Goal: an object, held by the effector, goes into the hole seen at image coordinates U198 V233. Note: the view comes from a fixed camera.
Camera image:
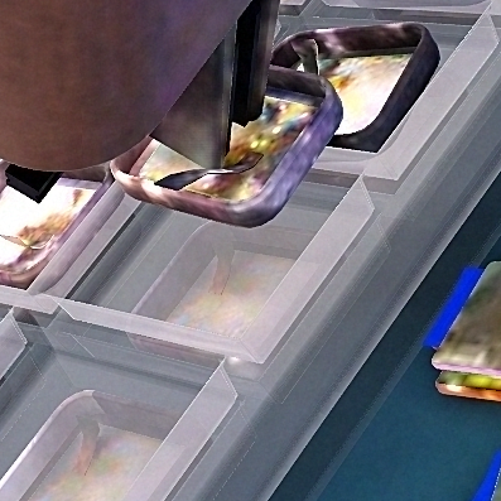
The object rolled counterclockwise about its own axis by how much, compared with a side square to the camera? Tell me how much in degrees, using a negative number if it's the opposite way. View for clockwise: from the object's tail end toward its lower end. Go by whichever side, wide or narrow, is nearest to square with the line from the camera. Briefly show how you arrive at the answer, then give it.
Across its lower end, its midline runs from x=188, y=216 to x=279, y=89
Square to the camera, that would run from x=160, y=196 to x=308, y=108
So it's rolled about 34° counterclockwise
Answer: 34
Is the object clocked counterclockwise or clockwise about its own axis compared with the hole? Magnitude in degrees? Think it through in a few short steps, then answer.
Across its lower end, its midline runs from x=188, y=216 to x=279, y=89
Matched to the hole, that would run from x=187, y=216 to x=279, y=89
So it's rolled about 0°
Answer: 0 deg
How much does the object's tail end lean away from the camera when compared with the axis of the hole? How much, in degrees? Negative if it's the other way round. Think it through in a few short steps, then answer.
If it were straight, the object would be seen about 58° from end-on
It's seen about 49° from end-on
Its tail end leans 58 - 49 = 9° towards the camera, so its lower end points away from the camera
Answer: -9
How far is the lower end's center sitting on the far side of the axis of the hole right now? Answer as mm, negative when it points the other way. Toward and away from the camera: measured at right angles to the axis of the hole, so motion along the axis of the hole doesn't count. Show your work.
Lower end at x=234, y=152, hole at x=198, y=233
Gap along the axis ≈ 6.4 mm
Pushed straight in, it lands at x=247, y=172
Its miss has a component of 23.6 px away from the camera
Scale that way ≈ 2.43 px/mm
Offset = 23.6 / 2.43 = 9.7 mm
Answer: 9.7
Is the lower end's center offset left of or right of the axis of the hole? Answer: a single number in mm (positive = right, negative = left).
16.9
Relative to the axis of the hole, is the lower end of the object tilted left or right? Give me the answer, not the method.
Left
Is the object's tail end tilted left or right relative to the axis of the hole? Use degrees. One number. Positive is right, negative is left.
2
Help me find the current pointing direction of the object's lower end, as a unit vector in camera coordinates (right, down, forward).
[0.41, 0.65, 0.64]
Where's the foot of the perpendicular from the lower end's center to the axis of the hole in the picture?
x=184, y=213
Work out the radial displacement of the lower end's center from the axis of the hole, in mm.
19.5 mm
